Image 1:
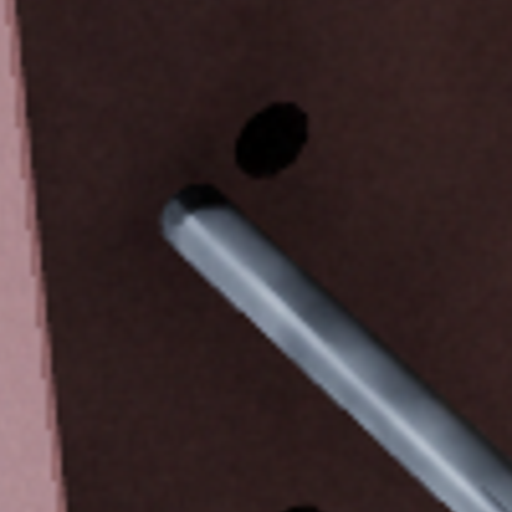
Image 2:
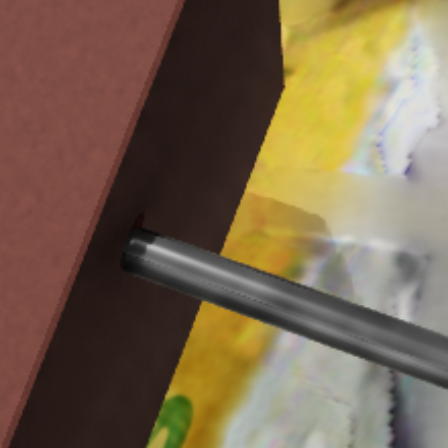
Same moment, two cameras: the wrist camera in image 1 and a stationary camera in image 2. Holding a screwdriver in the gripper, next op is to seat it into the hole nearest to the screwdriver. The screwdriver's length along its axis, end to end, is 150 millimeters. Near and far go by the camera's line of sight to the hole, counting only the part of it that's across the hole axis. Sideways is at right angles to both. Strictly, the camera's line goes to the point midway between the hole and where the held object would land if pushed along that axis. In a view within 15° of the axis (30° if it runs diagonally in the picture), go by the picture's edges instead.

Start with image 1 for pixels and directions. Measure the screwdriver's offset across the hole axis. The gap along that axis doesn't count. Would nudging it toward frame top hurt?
No
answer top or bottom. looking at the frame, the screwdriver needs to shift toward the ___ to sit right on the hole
top
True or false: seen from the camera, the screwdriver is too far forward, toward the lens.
True
